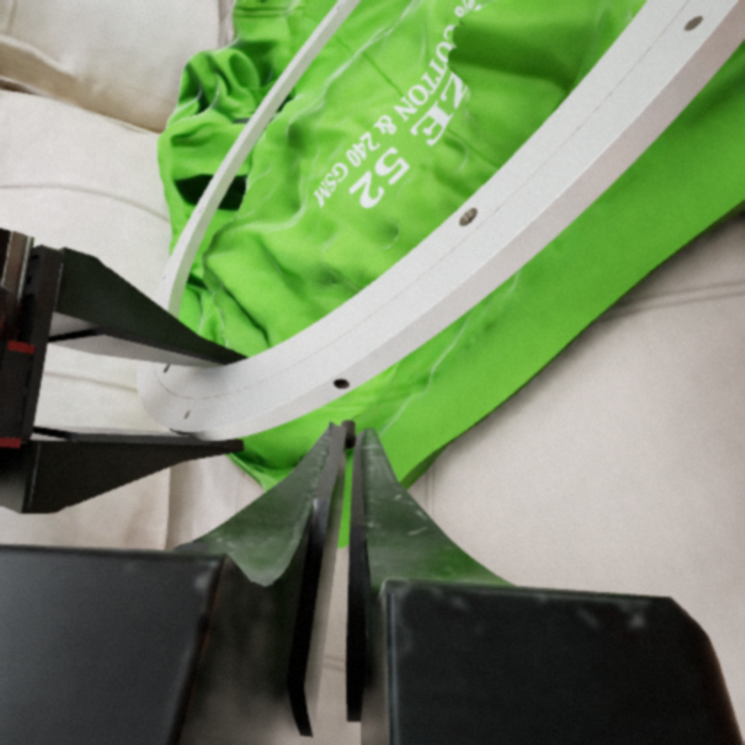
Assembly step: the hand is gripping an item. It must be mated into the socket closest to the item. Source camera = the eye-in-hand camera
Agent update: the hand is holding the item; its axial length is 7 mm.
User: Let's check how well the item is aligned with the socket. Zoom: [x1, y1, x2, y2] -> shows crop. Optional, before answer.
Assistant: [260, 320, 410, 470]
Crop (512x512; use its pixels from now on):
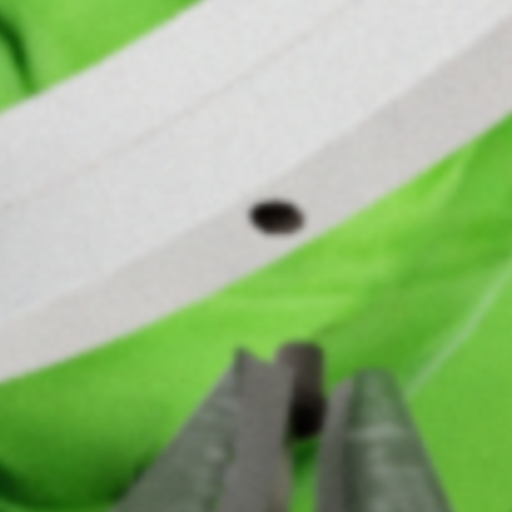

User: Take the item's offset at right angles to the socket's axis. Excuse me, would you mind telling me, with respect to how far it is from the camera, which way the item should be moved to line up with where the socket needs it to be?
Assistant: Nearer the camera

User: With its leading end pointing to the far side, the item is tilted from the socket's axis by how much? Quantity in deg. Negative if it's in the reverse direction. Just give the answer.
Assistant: +11

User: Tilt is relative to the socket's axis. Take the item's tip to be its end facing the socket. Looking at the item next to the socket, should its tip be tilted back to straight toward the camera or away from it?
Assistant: Its tip should be tilted back toward the camera.
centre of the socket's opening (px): (277, 218)
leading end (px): (299, 358)
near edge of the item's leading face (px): (301, 339)
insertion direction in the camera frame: [0.06, -0.77, 0.64]
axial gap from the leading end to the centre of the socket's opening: 0.91 cm
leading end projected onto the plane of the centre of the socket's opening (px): (308, 267)
